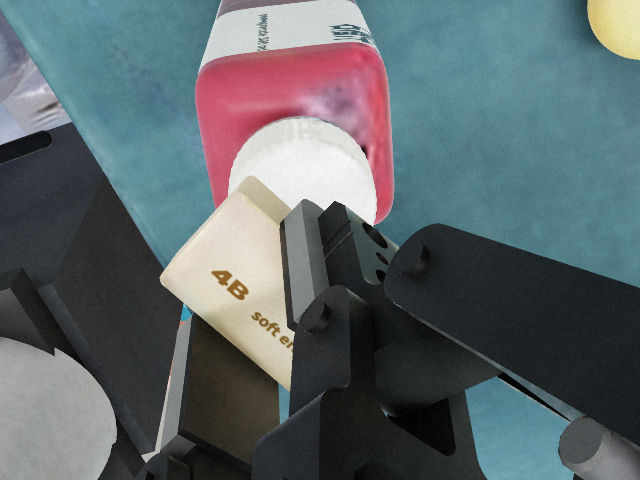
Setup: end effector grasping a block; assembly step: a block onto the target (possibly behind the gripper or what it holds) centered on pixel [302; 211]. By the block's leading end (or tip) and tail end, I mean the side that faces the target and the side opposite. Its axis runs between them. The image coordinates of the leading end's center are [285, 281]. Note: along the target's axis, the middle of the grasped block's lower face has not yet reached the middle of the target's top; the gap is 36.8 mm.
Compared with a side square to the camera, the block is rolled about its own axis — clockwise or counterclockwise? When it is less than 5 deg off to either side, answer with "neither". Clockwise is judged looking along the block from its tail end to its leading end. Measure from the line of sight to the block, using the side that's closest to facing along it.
Clockwise
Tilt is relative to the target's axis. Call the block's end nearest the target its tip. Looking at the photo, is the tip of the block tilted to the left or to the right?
To the right.
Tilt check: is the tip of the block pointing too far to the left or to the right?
right
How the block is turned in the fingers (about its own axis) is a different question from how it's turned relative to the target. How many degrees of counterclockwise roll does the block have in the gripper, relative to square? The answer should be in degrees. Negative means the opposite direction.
-0.9
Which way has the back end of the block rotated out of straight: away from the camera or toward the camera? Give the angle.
Toward the camera, 7.6°
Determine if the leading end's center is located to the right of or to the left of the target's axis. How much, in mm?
Left, 4.8 mm
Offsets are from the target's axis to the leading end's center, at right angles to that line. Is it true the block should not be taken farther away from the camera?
No
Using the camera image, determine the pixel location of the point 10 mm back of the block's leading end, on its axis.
[278, 302]
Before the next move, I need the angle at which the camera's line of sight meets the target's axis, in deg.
27.1 deg
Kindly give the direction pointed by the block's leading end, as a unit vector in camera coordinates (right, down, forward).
[0.10, -0.37, 0.92]
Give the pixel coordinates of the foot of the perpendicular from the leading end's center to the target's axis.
[308, 288]
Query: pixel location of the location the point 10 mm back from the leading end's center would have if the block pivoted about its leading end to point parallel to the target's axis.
[286, 307]
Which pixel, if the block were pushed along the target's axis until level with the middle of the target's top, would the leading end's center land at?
[284, 205]
